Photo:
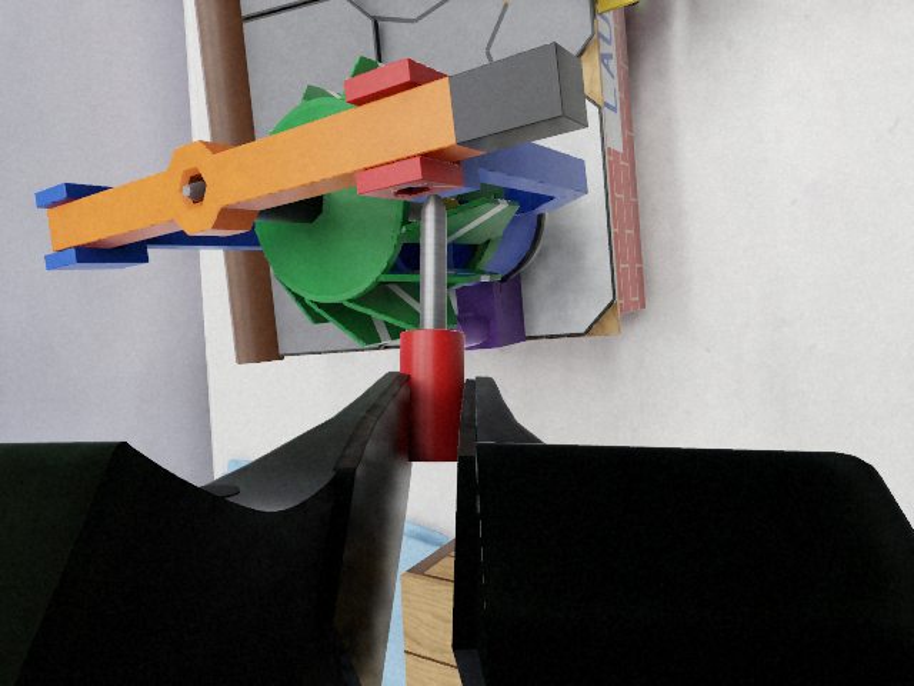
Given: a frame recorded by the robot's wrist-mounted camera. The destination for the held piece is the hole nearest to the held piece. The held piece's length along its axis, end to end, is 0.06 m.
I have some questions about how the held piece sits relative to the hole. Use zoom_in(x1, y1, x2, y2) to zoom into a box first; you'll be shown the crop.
zoom_in(350, 110, 540, 300)
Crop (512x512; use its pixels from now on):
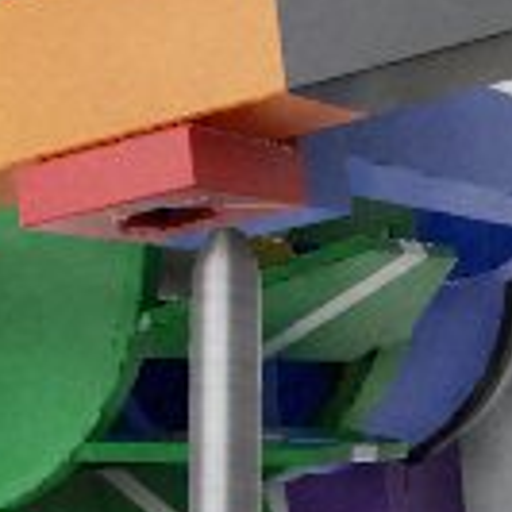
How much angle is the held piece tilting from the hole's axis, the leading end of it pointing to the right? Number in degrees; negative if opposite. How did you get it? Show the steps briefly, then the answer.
Leading end at [226, 232]
20 mm back along its center line: [225, 461]
If it were straight, that would be at [254, 465]
The difference has a component of 29.0 px to the left
At about 11.77 px/mm, that's 29.0 / 11.77 = 2.5 mm
Its back end leans asin(2.5 / 20) = 7° that way, so its leading end points to the right
Final answer: +7
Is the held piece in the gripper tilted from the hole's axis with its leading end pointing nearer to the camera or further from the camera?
Further
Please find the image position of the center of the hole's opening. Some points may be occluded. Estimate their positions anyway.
[167, 217]
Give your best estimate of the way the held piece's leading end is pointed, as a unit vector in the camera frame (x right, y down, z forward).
[0.00, -0.99, 0.14]
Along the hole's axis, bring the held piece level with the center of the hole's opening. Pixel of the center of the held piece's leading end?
[224, 209]
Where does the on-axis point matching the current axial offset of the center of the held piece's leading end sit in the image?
[169, 239]
